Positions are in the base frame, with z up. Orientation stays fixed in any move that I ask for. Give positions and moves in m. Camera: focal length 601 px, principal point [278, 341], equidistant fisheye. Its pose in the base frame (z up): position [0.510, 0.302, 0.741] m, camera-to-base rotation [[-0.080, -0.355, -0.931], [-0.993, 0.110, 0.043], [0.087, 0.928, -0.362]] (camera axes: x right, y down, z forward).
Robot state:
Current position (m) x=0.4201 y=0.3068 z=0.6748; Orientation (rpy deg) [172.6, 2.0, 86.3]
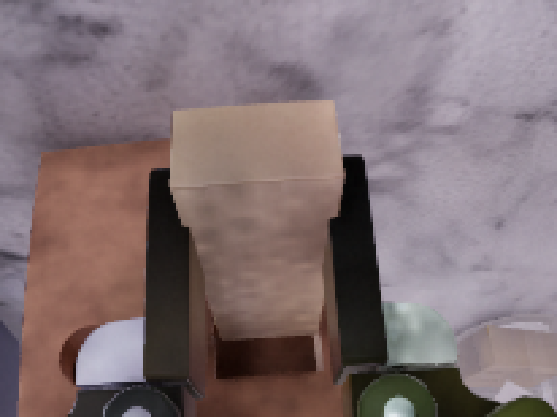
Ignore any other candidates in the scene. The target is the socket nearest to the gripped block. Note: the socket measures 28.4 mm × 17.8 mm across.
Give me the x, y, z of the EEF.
x=0.4201 y=0.3068 z=0.6748
